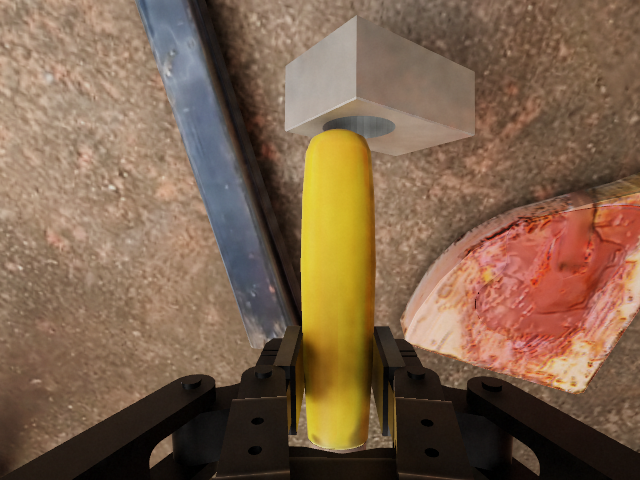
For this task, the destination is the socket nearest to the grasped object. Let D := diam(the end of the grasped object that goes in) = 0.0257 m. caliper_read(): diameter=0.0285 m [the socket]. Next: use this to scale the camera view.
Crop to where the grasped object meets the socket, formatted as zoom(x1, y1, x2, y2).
zoom(200, 10, 520, 330)
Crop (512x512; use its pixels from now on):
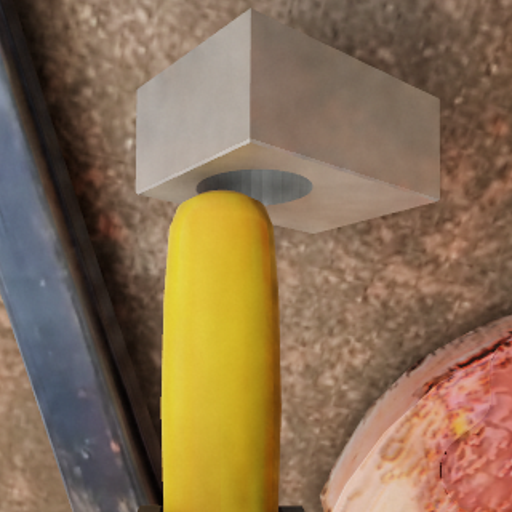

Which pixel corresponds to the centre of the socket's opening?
(253,189)

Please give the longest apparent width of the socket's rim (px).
117 px

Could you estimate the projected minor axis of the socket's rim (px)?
37 px

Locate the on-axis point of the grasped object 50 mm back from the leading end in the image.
(221,407)

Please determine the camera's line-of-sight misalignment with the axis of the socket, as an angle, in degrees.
72°

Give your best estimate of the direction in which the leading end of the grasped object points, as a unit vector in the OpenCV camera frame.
[0.01, -0.99, 0.11]

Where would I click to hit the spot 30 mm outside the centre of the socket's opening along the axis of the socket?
(253,311)

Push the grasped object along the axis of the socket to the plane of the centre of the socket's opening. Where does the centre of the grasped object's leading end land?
(221,185)

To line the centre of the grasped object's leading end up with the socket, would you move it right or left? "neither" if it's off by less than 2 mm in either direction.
Right

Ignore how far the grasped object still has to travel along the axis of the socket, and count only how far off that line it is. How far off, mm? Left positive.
7.8 mm

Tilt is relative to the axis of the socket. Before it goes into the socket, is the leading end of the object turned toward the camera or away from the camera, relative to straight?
away

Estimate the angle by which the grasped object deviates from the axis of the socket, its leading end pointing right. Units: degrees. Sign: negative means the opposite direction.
0

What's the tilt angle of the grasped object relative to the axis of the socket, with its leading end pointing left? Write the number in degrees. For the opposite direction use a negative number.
0

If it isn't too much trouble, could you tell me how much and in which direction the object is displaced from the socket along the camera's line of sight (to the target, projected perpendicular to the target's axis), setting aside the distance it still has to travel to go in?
3.5 mm toward the camera
